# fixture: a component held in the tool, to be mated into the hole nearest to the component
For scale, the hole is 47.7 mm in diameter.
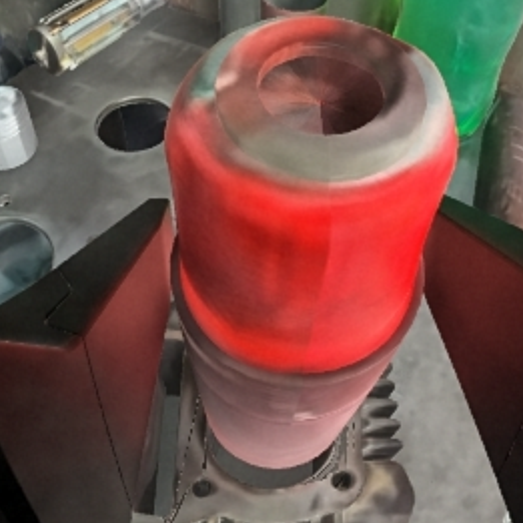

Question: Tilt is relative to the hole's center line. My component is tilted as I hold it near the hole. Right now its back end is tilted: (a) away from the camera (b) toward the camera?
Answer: b
